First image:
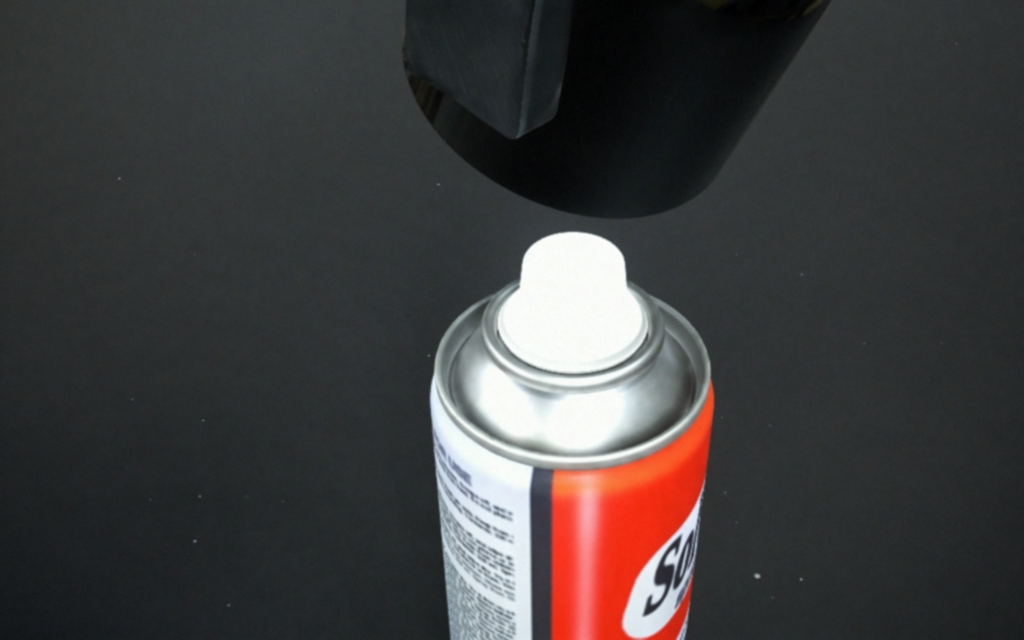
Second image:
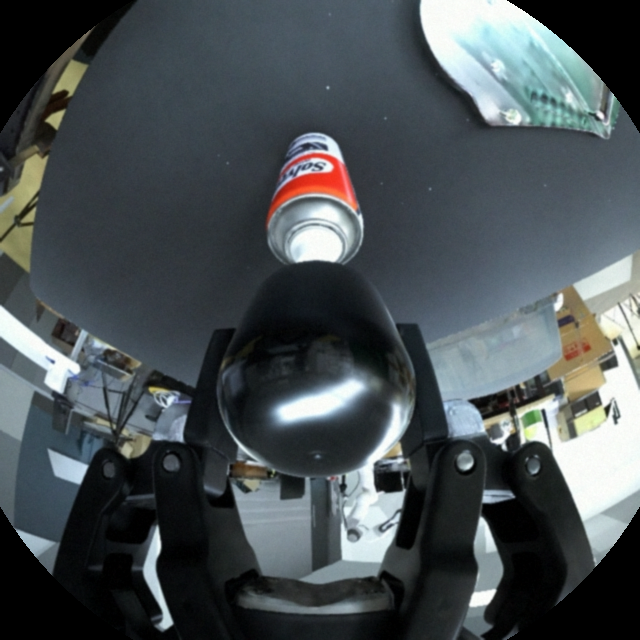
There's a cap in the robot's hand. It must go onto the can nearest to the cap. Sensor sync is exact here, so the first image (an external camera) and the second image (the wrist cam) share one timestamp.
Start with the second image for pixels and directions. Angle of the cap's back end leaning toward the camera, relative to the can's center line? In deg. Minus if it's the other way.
24.8
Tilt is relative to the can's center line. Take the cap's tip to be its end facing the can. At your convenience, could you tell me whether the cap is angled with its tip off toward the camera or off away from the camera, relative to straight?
Away
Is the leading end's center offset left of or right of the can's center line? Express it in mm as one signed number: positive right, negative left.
0
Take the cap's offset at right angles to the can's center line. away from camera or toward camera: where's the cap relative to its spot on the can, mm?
away from camera, 1 mm
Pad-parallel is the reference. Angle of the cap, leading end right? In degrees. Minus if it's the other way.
-0.6
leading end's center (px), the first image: (571, 79)
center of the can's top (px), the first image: (573, 258)
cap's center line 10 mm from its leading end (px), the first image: (594, 31)
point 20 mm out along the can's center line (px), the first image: (575, 157)
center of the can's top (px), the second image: (315, 266)
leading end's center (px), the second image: (316, 329)
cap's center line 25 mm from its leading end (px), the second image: (316, 373)
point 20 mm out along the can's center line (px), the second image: (315, 299)
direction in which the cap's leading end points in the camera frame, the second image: [-0.01, -0.48, 0.88]
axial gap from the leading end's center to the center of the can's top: 34 mm
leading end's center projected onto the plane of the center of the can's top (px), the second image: (315, 268)
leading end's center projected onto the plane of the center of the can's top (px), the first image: (568, 257)
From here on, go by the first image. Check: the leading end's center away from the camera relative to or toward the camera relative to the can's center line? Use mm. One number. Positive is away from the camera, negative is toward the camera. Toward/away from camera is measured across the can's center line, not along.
0
